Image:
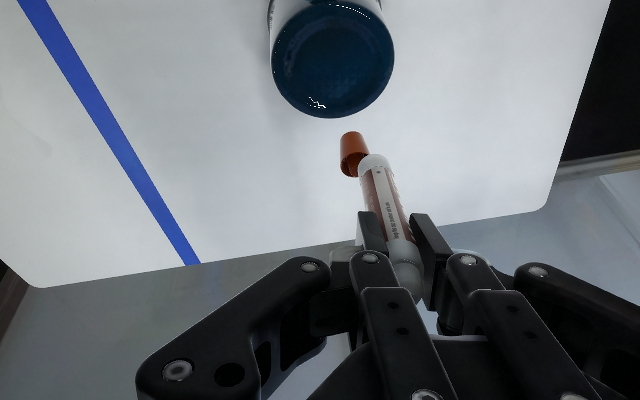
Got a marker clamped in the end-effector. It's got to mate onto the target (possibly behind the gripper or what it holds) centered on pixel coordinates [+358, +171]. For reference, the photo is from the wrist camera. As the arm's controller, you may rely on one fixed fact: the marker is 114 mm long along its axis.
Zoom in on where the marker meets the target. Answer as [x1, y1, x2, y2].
[330, 130, 430, 230]
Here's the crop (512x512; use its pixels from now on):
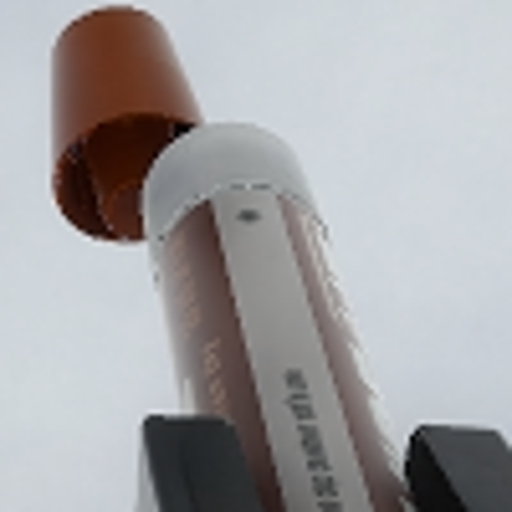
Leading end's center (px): (225, 198)
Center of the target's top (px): (143, 213)
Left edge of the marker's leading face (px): (143, 217)
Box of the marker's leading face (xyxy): [141, 120, 309, 273]
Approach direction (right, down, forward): [-0.07, -0.69, 0.72]
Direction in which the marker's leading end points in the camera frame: [0.01, -0.48, 0.88]
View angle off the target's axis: 41°
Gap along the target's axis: 2.4 mm
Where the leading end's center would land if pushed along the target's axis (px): (221, 184)
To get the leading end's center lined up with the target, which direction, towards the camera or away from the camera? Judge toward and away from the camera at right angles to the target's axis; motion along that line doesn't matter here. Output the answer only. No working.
Away
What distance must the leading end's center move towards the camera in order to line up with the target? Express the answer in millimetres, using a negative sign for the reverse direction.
-1.6
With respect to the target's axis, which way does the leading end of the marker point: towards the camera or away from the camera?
Away
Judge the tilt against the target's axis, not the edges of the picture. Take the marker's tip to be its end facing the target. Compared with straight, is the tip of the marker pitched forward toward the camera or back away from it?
The tip is pitched back away from the camera.
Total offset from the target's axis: 9.0 mm
